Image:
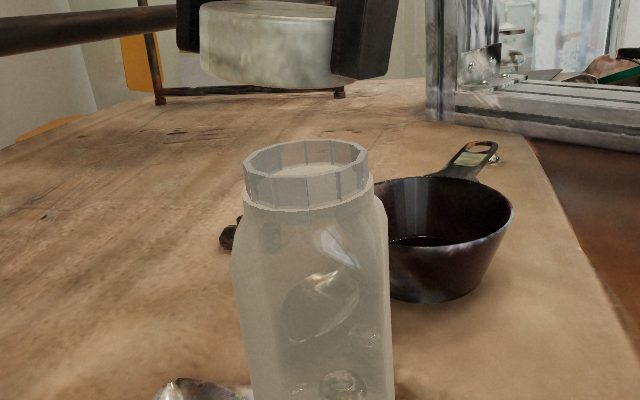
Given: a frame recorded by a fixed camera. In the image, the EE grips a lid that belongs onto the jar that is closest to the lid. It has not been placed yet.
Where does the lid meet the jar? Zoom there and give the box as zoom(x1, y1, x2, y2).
zoom(200, 0, 480, 280)
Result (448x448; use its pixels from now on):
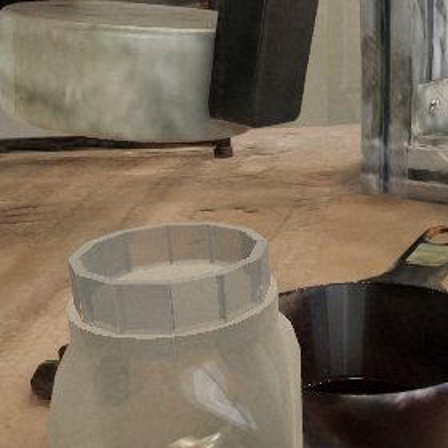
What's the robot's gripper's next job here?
Tilt the lid's upper end 9.3° to the left and 2.6° away from the viewer, pivoting on its leading end. Shift the lid 3.9 mm to the right and 2.5 mm away from the viewer. Then slide it straight on.
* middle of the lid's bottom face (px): [130, 115]
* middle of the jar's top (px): [167, 249]
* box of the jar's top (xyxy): [69, 221, 267, 284]
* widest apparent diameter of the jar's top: 199 px
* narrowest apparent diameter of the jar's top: 61 px
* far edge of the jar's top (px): [163, 222]
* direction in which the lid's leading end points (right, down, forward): [-0.08, 0.91, 0.42]
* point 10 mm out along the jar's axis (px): [162, 193]
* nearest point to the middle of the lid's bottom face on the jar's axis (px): [153, 111]
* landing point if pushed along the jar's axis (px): [145, 255]
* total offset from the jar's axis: 4.6 mm
